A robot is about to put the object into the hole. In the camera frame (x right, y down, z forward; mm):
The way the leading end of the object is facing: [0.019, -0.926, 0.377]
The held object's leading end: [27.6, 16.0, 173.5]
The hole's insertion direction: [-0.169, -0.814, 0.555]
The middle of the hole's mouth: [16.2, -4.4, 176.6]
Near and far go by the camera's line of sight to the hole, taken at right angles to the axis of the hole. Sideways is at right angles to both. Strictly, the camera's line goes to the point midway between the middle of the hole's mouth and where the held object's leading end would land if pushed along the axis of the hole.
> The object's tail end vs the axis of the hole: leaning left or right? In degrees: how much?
left, 13.3°
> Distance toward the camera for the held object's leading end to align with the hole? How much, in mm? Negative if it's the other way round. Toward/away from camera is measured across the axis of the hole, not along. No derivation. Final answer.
10.6
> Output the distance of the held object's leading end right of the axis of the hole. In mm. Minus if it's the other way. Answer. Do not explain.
5.7
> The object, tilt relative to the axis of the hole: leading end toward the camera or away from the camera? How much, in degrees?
toward, 9.4°
